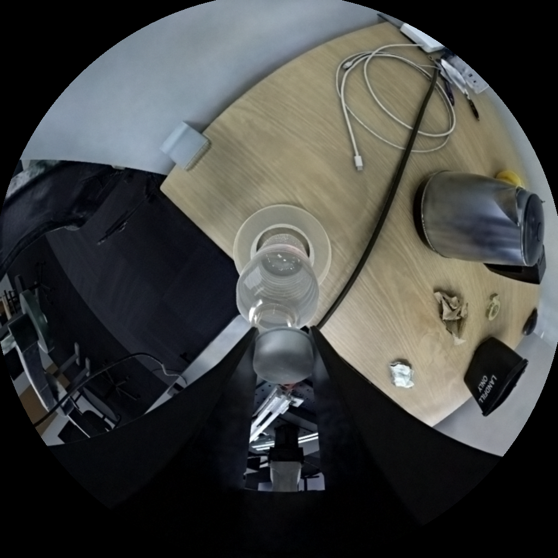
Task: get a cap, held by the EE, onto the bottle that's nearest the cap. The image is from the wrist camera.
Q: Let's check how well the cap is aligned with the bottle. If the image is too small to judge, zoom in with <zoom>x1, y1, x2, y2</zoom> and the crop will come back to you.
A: <zoom>230, 300, 340, 410</zoom>
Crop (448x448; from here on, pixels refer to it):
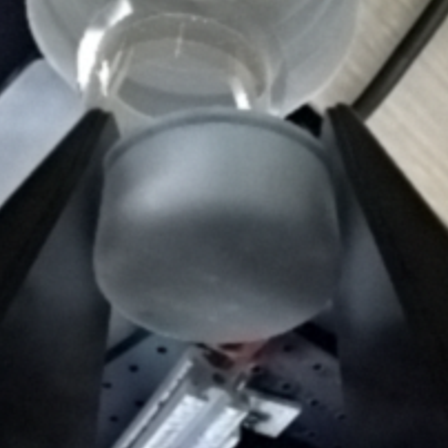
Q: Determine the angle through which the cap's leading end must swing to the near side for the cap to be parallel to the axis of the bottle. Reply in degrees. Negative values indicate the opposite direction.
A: -8
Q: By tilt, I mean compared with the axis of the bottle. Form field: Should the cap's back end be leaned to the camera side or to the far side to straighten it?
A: The back end should be leaned 8° to the camera side.
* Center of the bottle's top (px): (175, 124)
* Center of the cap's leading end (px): (219, 198)
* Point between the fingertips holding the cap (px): (210, 126)
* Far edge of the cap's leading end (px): (209, 272)
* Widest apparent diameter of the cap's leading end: 249 px
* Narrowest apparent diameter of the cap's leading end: 168 px
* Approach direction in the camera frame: [0.05, -0.33, 0.94]
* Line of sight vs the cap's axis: 47°
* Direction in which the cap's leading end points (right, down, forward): [0.03, -0.45, 0.89]
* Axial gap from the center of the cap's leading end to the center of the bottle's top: 15 mm
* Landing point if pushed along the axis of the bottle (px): (222, 126)
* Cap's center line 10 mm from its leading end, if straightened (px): (216, 257)
